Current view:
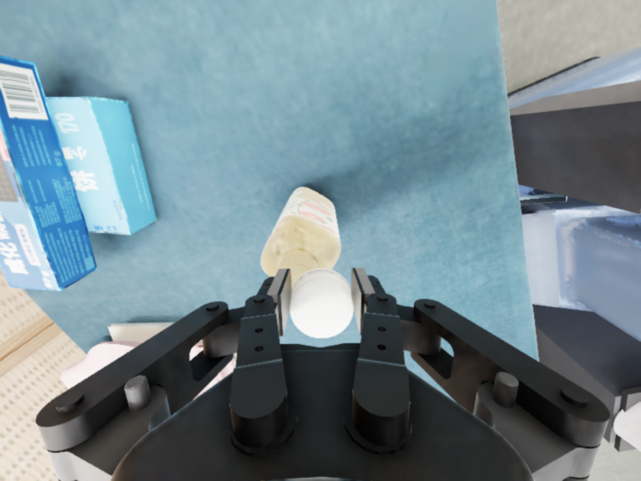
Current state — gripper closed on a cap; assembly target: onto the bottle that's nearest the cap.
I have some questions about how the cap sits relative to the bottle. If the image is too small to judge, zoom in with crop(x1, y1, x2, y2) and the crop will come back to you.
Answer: crop(250, 190, 410, 350)
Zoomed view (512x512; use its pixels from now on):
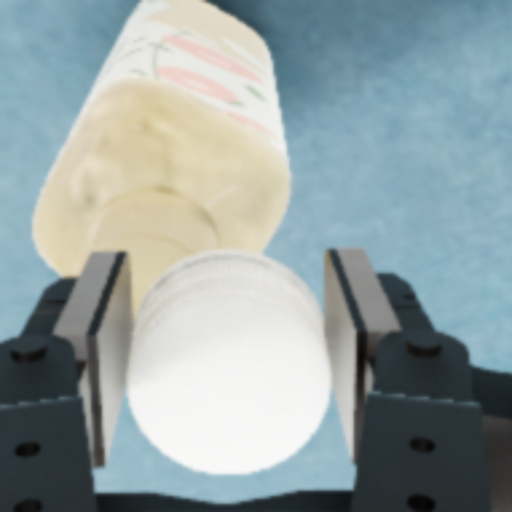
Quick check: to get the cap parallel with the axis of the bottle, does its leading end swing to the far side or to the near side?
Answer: near side
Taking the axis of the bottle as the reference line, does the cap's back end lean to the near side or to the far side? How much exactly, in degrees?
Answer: near side, 8 degrees
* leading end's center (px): (228, 338)
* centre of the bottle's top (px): (144, 299)
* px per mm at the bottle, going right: 4.7
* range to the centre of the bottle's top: 18.0 cm
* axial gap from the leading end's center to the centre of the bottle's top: 1.47 cm
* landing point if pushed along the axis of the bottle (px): (228, 299)
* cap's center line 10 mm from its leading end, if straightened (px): (228, 369)
